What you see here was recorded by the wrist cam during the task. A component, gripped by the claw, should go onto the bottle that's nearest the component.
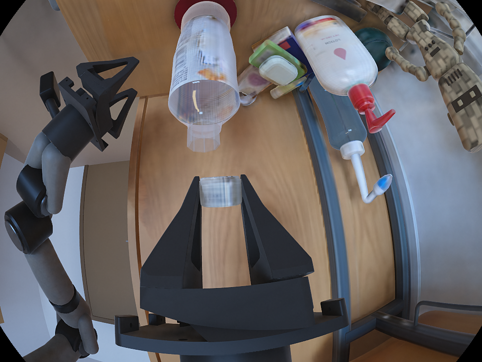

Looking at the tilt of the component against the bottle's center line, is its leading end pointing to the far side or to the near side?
Near side

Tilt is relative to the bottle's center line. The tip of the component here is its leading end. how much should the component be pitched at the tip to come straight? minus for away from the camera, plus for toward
-16.5°
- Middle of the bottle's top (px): [203, 145]
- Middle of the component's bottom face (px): [219, 176]
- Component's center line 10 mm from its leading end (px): [220, 191]
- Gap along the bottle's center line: 24 mm
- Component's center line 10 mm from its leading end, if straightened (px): [220, 191]
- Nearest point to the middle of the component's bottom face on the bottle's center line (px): [204, 177]
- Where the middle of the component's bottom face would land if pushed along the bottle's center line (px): [217, 145]
